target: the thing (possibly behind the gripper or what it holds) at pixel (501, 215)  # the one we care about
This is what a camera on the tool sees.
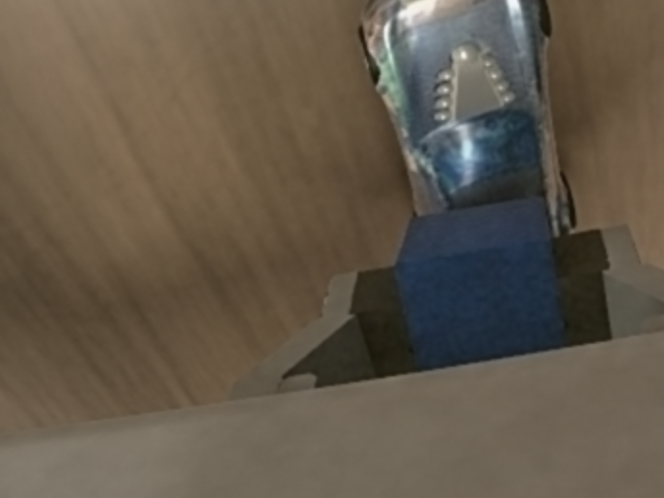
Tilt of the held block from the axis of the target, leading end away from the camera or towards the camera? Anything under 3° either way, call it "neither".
away
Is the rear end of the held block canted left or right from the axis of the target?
left
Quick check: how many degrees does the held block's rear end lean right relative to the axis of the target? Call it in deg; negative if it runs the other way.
-7
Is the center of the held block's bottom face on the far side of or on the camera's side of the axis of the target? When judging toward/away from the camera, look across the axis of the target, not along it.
far side
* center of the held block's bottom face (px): [487, 268]
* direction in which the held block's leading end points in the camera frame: [0.01, -0.37, 0.93]
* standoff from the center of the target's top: 10 mm
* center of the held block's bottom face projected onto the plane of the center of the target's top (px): [474, 234]
